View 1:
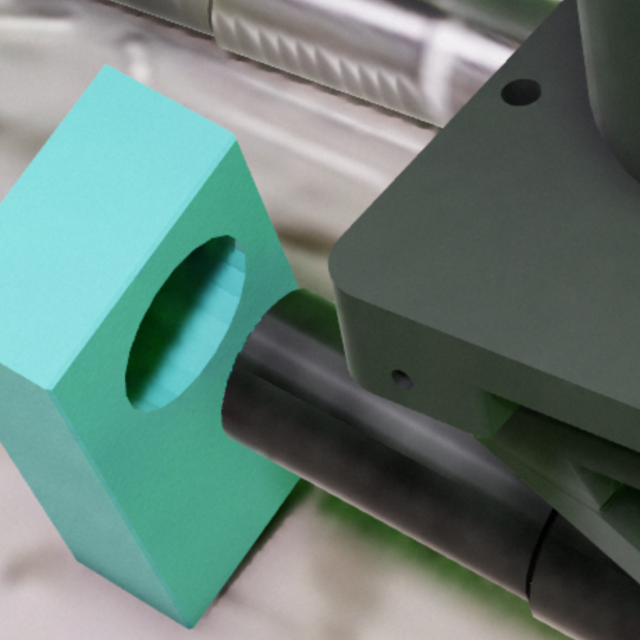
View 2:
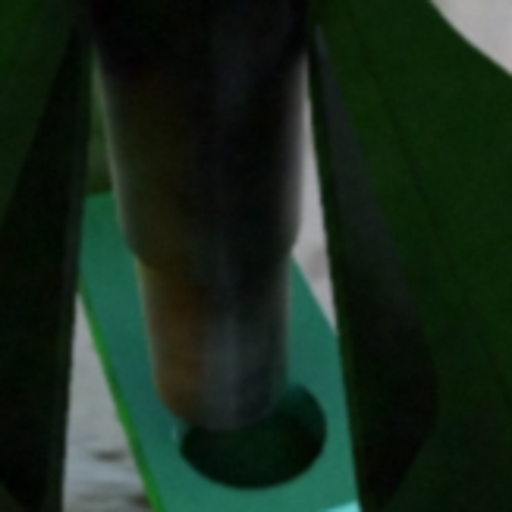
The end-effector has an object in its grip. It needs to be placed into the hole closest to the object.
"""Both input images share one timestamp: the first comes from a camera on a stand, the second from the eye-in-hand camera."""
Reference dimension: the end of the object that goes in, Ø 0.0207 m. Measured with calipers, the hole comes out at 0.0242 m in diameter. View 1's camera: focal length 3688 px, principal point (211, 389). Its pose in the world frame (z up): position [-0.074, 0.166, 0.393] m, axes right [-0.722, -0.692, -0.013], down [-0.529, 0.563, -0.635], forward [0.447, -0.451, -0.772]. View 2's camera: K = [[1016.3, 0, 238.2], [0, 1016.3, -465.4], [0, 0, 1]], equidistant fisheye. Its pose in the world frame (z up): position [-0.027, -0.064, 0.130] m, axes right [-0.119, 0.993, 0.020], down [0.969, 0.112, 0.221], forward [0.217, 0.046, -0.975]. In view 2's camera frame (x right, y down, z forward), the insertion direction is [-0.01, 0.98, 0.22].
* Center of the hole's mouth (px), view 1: (186, 324)
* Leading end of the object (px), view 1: (265, 361)
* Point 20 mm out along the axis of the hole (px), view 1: (317, 399)
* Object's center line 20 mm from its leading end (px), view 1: (399, 433)
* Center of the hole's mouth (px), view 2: (250, 428)
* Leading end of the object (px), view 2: (221, 378)
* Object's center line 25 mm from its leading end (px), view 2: (216, 300)
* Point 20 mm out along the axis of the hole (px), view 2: (252, 372)
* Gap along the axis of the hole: 8.8 mm
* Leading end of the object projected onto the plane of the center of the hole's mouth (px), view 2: (221, 402)
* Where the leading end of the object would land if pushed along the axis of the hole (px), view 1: (209, 329)
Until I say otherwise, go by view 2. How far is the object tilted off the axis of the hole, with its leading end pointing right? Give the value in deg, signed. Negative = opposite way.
1.3
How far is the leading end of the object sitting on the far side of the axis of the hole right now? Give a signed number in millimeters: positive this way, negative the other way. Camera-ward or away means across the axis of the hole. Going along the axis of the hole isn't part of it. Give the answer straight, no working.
5.2
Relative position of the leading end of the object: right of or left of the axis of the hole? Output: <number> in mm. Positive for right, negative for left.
-4.7
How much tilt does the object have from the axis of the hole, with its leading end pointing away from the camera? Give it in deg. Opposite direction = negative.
0.7
